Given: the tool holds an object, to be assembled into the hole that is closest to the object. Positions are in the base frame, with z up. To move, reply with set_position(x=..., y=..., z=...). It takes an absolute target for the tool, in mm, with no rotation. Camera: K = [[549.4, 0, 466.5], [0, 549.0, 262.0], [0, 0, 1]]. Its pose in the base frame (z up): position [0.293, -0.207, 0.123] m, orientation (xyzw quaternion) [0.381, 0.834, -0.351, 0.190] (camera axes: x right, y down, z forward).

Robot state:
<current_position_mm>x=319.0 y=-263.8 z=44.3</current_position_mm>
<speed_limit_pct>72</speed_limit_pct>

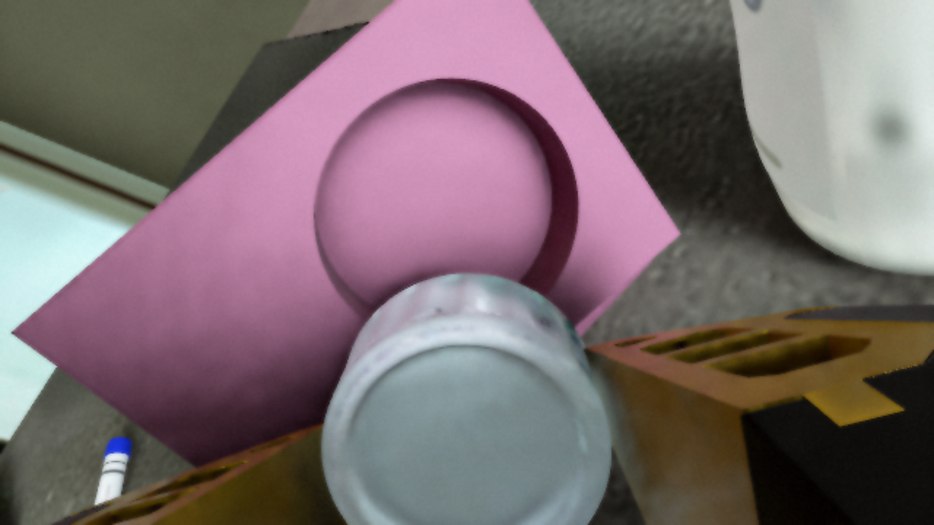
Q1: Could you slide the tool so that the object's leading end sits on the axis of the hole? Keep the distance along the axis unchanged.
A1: set_position(x=296.0, y=-271.7, z=63.6)
